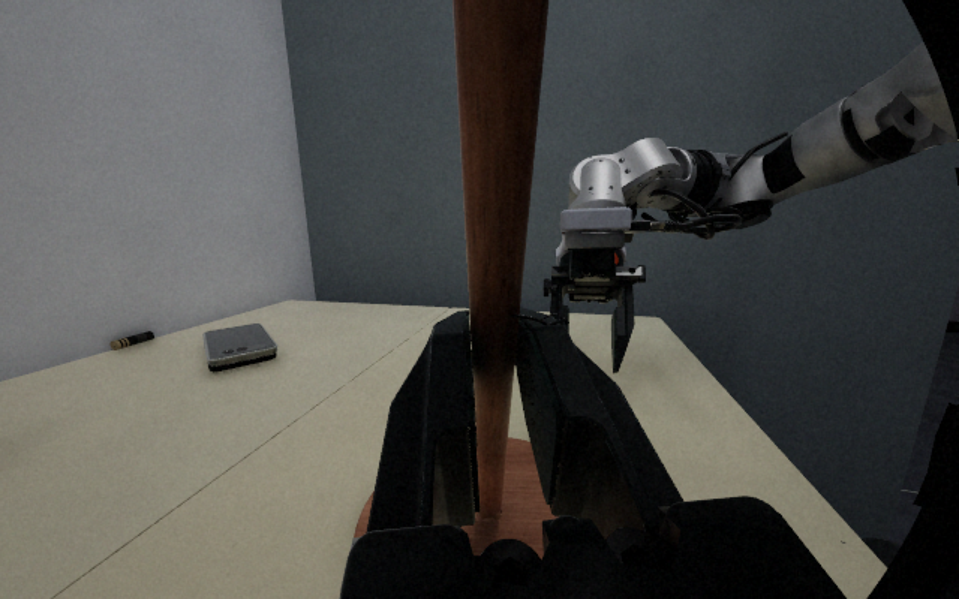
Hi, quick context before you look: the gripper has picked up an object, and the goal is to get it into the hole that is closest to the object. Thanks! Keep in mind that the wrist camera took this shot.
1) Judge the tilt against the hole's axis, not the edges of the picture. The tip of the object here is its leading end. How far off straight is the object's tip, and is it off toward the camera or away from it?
33°, away from the camera
